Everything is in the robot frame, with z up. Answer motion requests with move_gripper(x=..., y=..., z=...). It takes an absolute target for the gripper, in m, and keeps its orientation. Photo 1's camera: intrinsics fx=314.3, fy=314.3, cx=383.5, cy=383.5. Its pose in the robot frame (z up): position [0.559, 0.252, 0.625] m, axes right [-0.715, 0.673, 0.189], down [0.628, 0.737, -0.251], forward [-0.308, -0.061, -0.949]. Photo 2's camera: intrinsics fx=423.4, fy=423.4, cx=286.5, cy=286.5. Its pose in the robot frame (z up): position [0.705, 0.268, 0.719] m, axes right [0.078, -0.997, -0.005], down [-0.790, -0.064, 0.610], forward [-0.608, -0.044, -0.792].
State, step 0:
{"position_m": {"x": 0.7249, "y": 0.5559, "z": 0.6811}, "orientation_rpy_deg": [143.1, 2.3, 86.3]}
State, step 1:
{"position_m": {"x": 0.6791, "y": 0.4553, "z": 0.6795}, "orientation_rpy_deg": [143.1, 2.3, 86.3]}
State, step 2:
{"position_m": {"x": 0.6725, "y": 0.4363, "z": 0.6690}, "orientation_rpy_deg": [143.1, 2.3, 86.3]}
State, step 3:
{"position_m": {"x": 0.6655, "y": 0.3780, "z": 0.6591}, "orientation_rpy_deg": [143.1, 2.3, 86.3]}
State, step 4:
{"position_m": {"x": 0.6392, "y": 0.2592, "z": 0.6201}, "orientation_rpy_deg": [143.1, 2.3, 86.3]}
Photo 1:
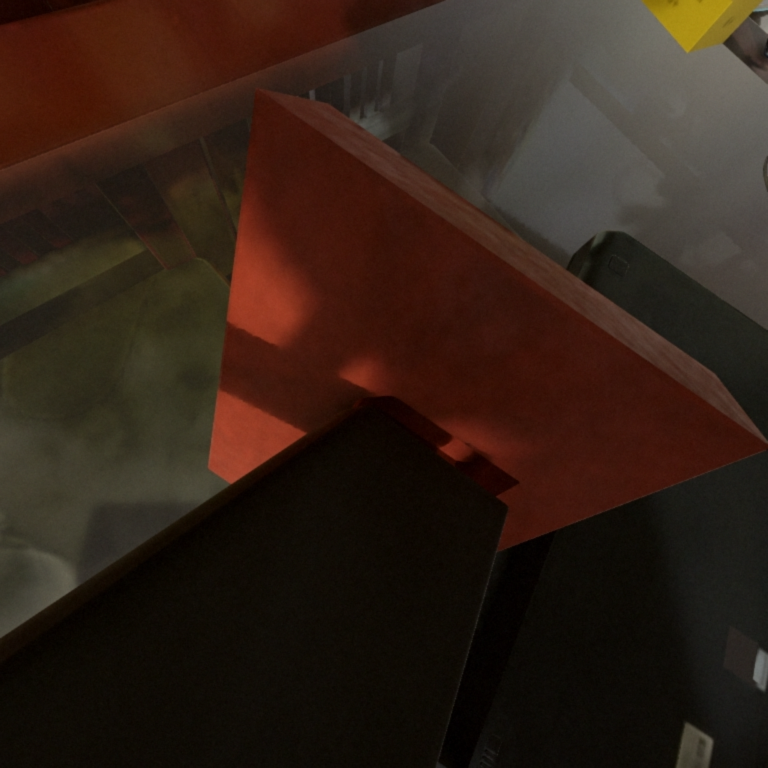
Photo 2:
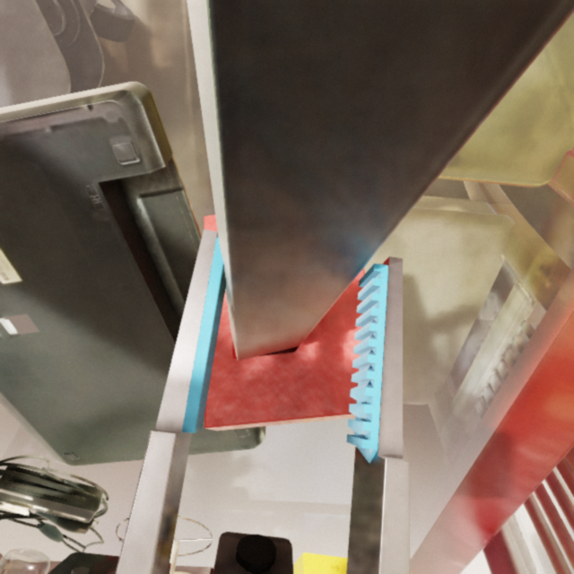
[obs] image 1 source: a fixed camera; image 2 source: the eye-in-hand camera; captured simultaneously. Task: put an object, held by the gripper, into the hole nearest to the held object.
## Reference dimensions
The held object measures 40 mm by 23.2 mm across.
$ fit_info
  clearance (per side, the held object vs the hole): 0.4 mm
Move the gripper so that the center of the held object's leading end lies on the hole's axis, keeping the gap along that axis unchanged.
move_gripper(x=0.6393, y=0.2618, z=0.6188)

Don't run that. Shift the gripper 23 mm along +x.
move_gripper(x=0.6622, y=0.2592, z=0.6201)

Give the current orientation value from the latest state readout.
[143.1, 2.3, 86.3]

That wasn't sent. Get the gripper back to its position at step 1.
move_gripper(x=0.6791, y=0.4553, z=0.6795)
